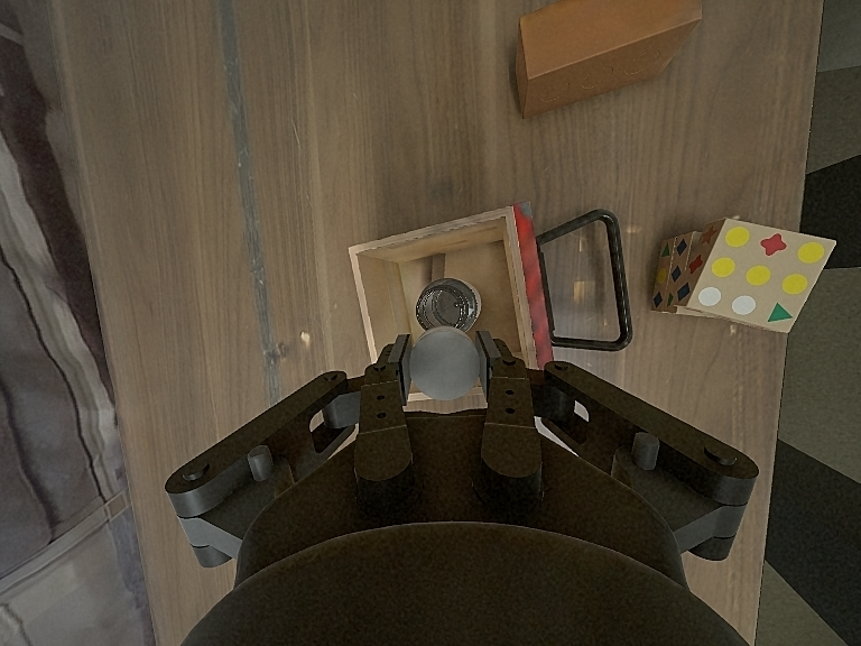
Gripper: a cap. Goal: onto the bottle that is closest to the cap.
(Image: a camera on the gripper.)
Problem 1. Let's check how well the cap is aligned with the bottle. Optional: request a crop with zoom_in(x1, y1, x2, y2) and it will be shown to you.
zoom_in(360, 260, 540, 440)
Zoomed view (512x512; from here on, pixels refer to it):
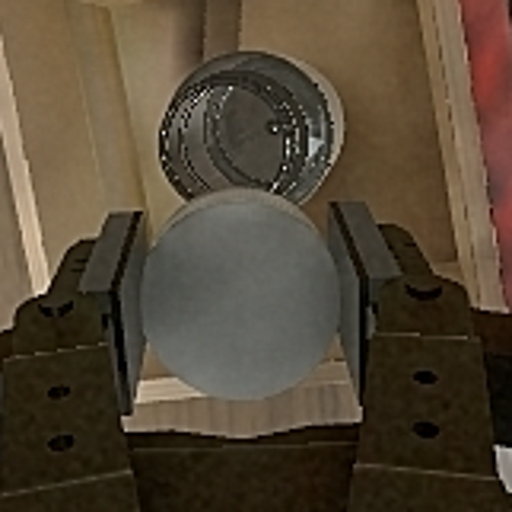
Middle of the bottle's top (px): (223, 146)
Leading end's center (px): (238, 277)
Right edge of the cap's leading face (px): (330, 278)
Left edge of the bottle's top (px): (156, 145)
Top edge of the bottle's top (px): (223, 75)
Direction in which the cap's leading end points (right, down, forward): [0.04, -0.12, 0.99]
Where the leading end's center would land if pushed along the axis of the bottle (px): (263, 246)
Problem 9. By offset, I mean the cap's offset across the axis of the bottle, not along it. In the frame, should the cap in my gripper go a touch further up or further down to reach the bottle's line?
up
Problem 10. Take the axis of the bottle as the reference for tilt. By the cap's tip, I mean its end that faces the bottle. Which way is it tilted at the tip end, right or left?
left
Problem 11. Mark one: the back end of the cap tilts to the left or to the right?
right
